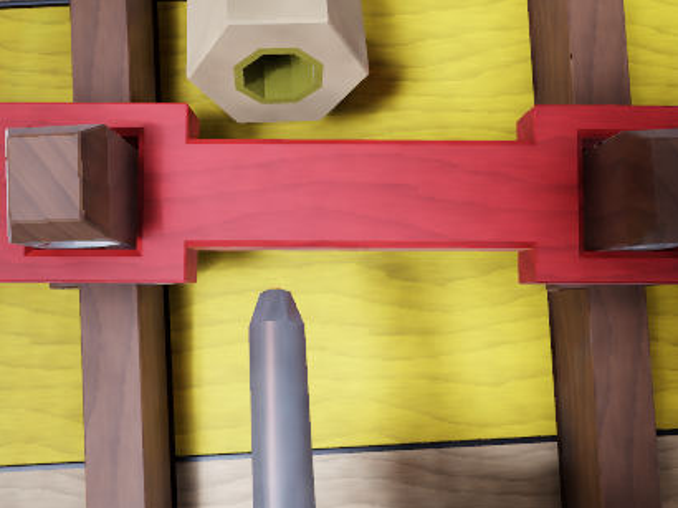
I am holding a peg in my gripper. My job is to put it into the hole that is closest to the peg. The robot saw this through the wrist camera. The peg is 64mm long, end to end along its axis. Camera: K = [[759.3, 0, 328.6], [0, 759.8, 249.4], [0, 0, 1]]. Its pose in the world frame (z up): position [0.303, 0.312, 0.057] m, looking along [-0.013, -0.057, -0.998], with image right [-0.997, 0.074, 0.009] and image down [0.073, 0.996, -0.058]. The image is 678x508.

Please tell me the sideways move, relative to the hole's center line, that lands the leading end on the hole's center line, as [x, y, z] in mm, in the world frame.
[-1.8, 1.1, -2.9]

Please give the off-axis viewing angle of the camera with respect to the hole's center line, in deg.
52°

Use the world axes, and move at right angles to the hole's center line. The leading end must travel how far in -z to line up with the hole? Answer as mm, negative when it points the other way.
2.9

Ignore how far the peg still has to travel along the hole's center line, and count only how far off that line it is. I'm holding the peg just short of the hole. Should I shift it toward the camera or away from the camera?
I should shift it away from the camera.

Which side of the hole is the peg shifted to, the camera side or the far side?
The camera side, 3.0 mm.

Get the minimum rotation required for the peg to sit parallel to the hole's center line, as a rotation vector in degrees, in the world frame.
[0, 0, 0]

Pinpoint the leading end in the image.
(275, 293)

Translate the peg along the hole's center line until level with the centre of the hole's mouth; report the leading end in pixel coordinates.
(264, 64)

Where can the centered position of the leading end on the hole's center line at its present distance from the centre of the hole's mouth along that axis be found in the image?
(291, 300)

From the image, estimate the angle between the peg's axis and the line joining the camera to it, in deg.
69°

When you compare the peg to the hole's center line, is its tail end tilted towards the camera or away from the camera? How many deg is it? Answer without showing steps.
0°

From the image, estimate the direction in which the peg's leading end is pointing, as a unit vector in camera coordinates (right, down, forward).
[-0.07, -0.91, 0.41]

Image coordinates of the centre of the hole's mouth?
(278, 77)
